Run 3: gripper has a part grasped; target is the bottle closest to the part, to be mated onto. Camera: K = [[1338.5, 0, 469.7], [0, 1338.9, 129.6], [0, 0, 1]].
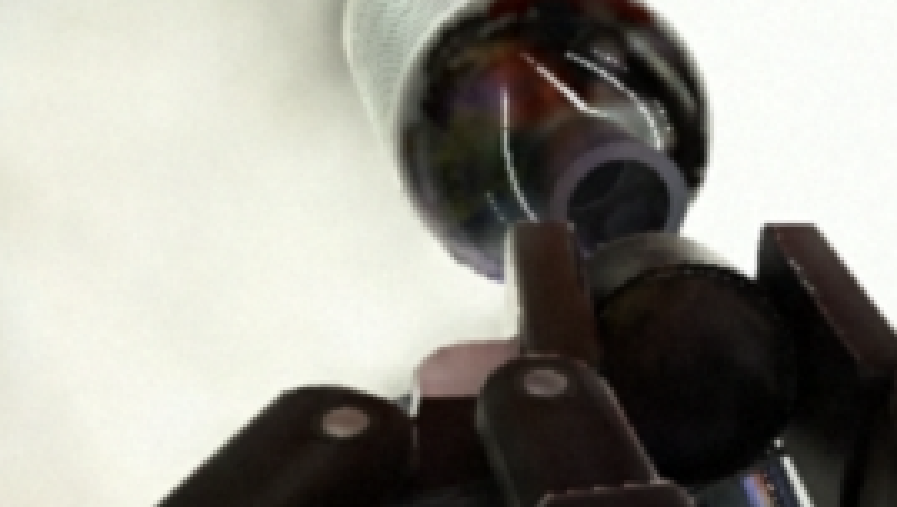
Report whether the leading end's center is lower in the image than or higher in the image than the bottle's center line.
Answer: Lower
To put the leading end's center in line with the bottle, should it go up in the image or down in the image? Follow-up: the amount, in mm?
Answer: Up, 2 mm
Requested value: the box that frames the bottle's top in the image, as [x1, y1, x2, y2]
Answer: [549, 141, 687, 275]
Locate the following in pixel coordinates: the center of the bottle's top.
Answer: (618, 209)
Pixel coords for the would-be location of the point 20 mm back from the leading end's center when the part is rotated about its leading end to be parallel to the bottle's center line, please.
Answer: (708, 412)
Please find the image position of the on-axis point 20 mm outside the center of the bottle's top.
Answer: (660, 259)
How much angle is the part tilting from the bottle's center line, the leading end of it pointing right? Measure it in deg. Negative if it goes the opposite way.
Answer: 7
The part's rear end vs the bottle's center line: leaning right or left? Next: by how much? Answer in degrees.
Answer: Left, 7°
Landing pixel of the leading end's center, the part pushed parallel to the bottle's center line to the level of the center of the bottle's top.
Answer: (573, 226)
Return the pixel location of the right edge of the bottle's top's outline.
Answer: (687, 204)
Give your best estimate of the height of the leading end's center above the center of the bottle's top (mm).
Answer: 38 mm
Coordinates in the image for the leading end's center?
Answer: (652, 334)
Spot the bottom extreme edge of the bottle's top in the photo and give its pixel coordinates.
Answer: (616, 276)
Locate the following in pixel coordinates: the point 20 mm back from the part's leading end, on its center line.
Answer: (687, 378)
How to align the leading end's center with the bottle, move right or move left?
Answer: Right
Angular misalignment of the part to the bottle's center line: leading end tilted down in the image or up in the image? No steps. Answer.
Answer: Down
